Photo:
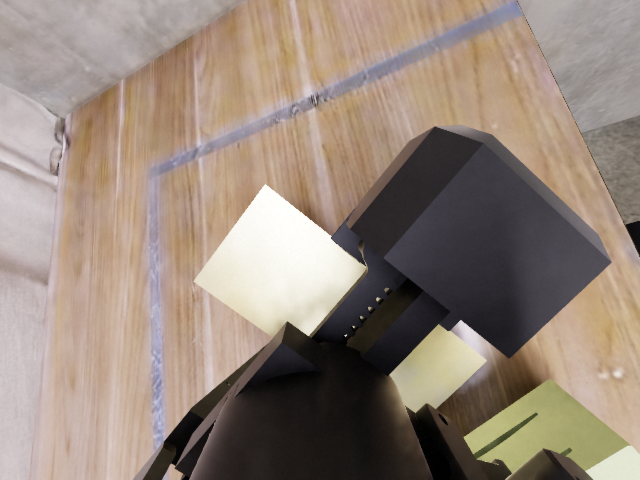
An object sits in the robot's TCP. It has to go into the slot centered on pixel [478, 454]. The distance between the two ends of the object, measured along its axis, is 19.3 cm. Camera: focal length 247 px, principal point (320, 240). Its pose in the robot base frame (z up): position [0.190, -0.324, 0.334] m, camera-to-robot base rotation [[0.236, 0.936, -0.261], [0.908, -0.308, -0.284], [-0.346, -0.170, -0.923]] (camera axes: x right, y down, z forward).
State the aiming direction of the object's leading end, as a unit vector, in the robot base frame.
[0.73, 0.49, -0.48]

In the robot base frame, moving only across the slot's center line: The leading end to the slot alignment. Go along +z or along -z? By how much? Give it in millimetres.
+z, 31.7 mm

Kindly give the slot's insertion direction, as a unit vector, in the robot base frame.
[0.82, 0.38, -0.43]

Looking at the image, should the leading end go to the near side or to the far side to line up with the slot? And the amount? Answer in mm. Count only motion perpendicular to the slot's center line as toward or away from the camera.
Near side, 33.5 mm

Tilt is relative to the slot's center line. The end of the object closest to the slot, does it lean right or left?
It leans right.

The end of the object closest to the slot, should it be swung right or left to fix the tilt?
It should be swung left.

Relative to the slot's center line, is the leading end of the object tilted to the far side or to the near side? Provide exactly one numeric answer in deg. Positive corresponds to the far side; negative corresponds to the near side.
1

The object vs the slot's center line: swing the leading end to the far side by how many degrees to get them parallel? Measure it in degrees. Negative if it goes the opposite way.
-1

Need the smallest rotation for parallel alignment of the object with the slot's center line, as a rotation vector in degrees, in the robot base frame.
[-2, -5, -7]
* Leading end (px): (446, 398)
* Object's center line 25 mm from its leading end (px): (421, 379)
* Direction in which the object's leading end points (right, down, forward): [0.78, 0.61, 0.11]
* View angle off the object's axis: 46 degrees
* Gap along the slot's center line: 6.8 mm
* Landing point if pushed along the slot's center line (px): (452, 405)
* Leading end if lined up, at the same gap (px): (470, 447)
